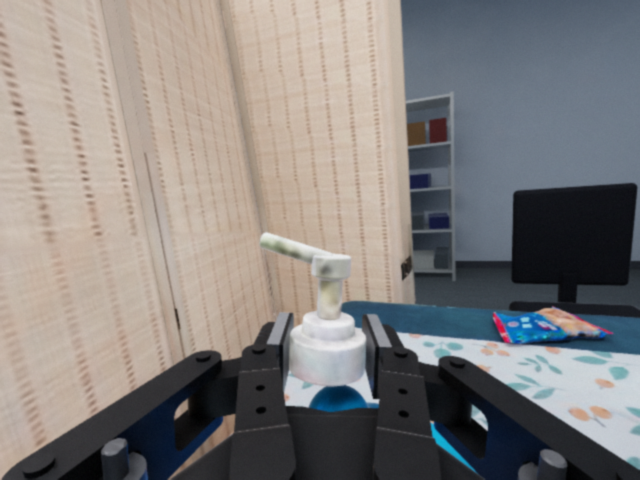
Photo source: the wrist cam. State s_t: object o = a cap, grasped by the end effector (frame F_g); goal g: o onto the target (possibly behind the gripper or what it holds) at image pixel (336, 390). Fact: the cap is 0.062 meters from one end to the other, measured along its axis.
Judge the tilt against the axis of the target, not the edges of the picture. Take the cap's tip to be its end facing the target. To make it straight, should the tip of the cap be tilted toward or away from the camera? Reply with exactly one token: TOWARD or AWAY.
AWAY
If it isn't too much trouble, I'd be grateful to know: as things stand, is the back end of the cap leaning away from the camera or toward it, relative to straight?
Away
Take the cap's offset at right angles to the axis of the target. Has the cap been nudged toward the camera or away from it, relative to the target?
Away from it
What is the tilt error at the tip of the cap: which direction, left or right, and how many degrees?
Left, 7.8°
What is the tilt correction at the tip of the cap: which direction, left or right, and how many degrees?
Right, 7.8°
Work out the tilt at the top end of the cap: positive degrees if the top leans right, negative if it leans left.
+7.8°
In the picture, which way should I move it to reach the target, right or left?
right
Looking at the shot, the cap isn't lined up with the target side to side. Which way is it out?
Left
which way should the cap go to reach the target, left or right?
right
